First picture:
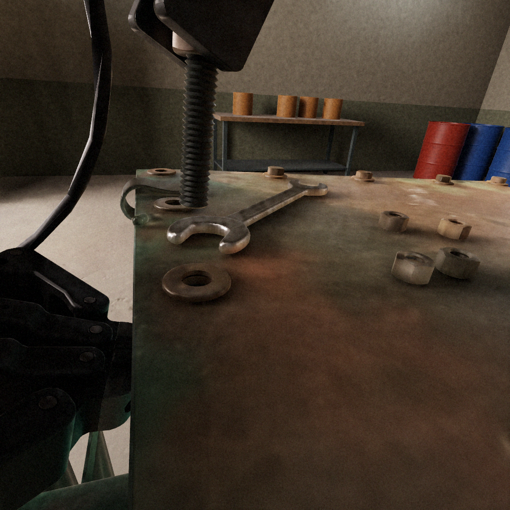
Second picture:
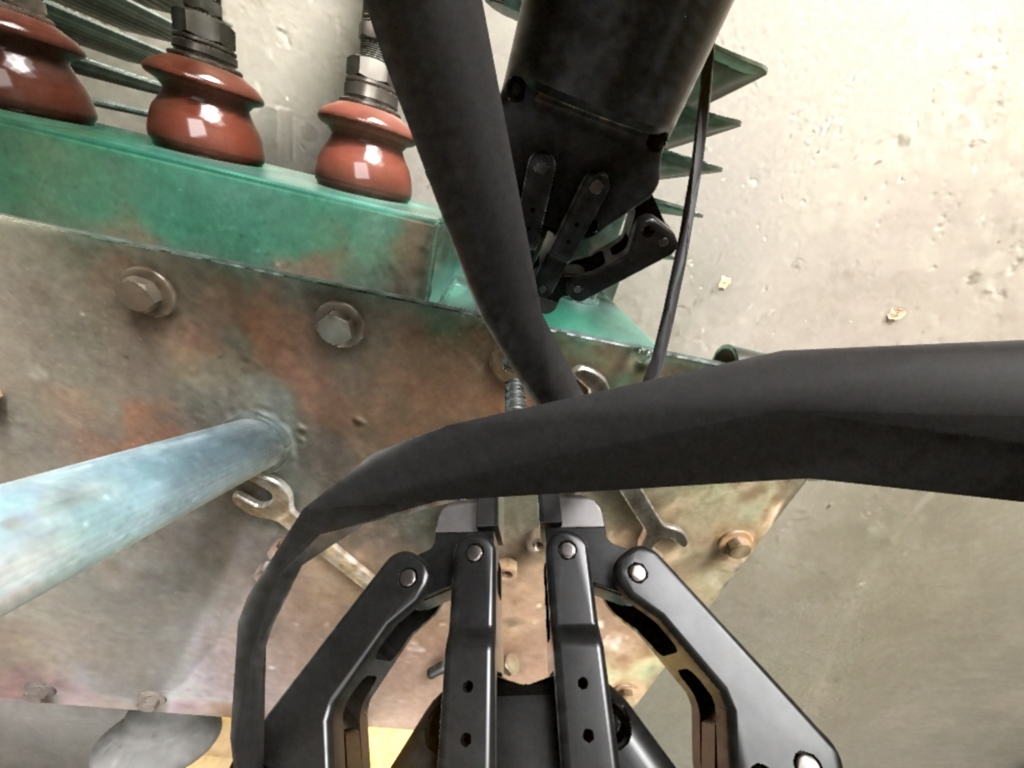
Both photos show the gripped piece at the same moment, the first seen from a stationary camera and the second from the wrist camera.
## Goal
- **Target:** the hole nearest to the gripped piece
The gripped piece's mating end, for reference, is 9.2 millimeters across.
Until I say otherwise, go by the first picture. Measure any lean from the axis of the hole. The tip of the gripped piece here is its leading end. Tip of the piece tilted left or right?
Left
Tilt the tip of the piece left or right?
Right
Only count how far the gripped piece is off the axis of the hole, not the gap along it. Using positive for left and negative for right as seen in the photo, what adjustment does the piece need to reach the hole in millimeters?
-1.6 mm
